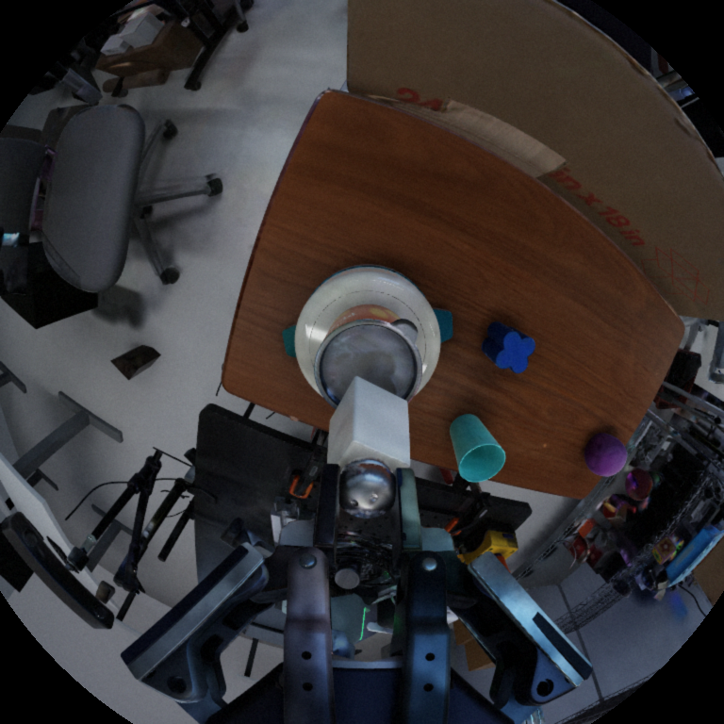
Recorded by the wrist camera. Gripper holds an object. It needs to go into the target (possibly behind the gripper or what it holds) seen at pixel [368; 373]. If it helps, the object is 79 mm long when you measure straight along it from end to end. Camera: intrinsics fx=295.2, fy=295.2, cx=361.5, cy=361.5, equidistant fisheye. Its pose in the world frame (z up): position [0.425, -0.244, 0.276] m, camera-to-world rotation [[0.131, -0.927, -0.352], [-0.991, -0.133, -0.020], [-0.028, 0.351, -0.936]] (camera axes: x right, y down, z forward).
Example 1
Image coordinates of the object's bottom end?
(368, 411)
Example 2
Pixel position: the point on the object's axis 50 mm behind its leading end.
(367, 462)
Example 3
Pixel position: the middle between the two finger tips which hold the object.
(366, 480)
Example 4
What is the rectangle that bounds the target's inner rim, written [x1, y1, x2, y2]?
[319, 325, 416, 414]
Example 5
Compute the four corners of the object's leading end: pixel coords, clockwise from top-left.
(355, 374), (408, 400), (379, 443), (329, 420)
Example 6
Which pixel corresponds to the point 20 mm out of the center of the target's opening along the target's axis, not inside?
(367, 387)
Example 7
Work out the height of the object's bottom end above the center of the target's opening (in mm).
5.9 mm
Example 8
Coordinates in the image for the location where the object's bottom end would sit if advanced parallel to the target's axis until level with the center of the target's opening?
(368, 406)
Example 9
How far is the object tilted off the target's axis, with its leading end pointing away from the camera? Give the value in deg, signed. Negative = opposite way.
2
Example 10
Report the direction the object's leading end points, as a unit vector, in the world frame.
[-0.03, 0.00, -1.00]
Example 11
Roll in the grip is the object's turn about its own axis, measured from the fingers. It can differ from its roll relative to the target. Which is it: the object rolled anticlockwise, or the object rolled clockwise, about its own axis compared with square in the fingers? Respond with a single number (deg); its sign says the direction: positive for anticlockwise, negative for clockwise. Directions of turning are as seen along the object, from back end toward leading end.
-24
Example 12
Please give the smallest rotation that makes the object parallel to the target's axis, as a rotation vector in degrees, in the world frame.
[0, -2, 0]
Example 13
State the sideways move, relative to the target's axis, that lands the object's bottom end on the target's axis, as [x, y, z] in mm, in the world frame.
[22.1, 3.2, 0.0]
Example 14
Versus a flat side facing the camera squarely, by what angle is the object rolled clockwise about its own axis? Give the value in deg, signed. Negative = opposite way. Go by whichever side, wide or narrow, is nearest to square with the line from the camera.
28
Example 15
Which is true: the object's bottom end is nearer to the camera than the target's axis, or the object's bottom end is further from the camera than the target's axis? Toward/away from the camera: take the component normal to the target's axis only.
further
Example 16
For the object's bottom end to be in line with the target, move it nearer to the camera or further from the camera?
nearer
